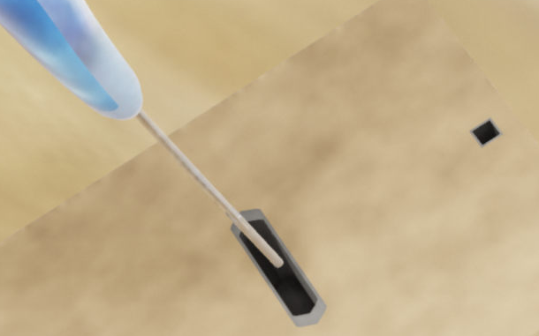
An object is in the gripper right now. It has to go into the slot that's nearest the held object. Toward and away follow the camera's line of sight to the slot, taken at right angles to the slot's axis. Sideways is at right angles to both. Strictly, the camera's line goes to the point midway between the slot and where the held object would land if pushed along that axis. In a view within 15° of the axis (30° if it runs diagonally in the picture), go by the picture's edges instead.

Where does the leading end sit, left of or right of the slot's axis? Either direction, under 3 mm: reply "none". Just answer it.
none
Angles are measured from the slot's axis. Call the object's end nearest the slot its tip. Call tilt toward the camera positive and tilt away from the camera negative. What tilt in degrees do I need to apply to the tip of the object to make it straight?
+5°
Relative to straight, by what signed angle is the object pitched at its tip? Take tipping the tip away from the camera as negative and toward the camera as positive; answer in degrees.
-5°
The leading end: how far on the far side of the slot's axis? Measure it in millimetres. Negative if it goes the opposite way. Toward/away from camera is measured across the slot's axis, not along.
2
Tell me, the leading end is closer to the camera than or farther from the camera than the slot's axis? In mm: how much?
2 mm farther
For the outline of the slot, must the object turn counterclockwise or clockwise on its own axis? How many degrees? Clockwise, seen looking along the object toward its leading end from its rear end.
8 degrees clockwise
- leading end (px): [250, 233]
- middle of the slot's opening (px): [277, 267]
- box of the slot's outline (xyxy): [240, 219, 316, 315]
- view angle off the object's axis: 31 degrees
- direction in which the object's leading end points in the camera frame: [0.30, 0.40, 0.87]
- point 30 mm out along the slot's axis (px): [223, 172]
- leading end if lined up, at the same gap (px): [262, 240]
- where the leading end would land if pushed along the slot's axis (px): [266, 259]
